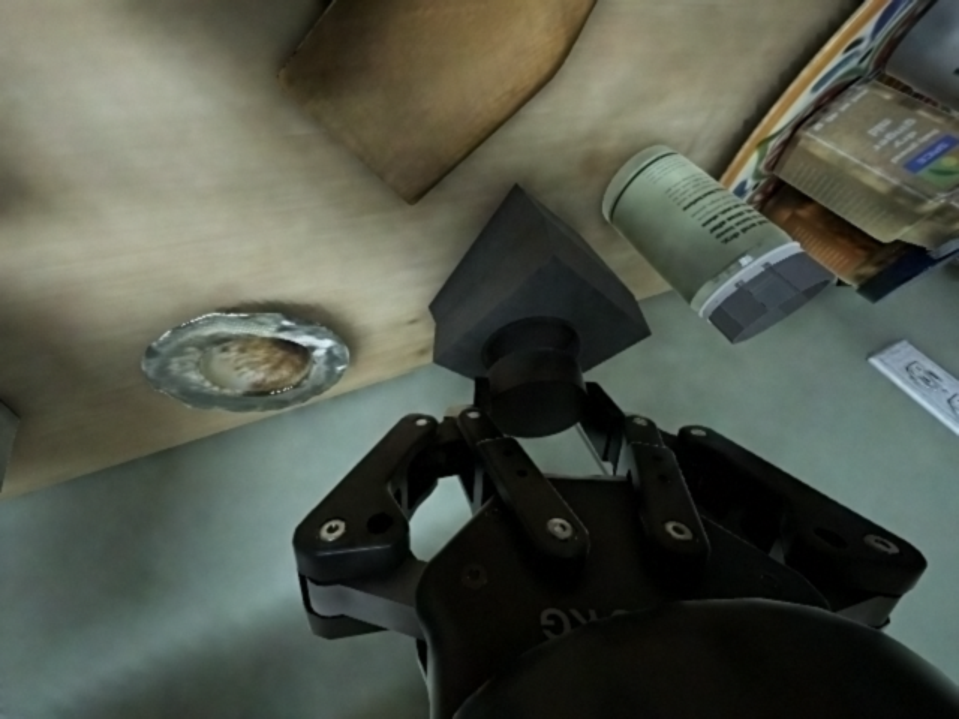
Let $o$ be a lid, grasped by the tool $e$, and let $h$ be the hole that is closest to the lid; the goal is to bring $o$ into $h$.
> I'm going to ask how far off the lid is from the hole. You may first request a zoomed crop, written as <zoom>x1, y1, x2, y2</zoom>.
<zoom>440, 260, 660, 480</zoom>
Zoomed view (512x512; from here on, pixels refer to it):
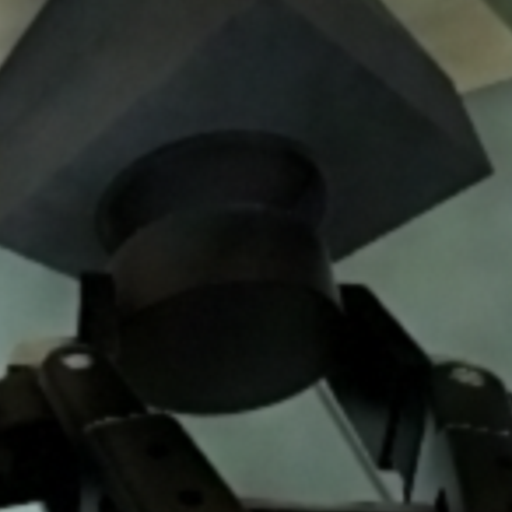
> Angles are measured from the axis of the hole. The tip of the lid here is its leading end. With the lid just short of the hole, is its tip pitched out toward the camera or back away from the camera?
Back away from the camera
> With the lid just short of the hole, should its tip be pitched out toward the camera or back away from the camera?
Out toward the camera
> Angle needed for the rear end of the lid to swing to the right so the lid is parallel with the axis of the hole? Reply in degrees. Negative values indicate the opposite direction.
-1
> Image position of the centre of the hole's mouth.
(214, 217)
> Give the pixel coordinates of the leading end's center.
(214, 280)
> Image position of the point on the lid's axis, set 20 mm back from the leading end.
(227, 357)
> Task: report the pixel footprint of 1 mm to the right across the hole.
4.3
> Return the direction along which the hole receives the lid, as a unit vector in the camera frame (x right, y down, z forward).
[-0.02, -0.79, 0.62]
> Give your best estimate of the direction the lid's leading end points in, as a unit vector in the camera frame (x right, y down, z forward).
[-0.03, -0.73, 0.68]
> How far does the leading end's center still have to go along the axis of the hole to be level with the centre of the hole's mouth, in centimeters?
1.8 cm
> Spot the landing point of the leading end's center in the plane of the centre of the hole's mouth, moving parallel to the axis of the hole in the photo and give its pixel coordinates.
(204, 216)
